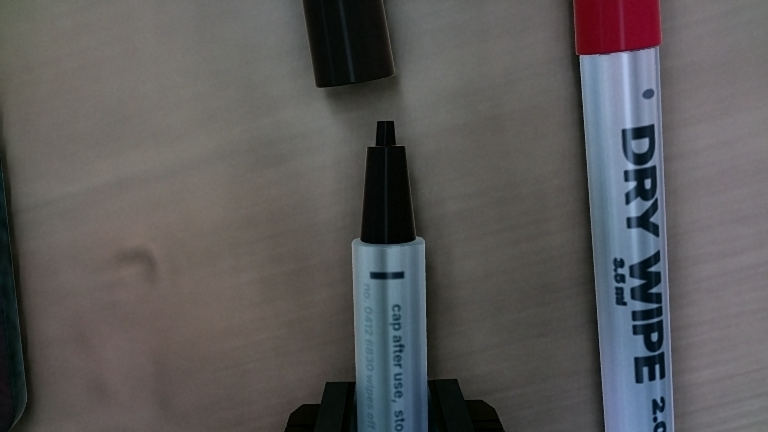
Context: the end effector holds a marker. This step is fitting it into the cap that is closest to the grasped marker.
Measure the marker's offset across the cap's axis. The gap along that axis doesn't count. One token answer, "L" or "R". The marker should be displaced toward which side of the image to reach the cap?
L
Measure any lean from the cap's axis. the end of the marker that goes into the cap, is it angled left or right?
right
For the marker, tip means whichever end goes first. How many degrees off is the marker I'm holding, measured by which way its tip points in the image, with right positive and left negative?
8°
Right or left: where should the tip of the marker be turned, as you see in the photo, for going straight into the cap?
left
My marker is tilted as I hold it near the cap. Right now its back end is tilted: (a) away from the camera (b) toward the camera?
b
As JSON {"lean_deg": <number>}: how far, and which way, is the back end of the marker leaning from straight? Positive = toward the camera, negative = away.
{"lean_deg": 7}
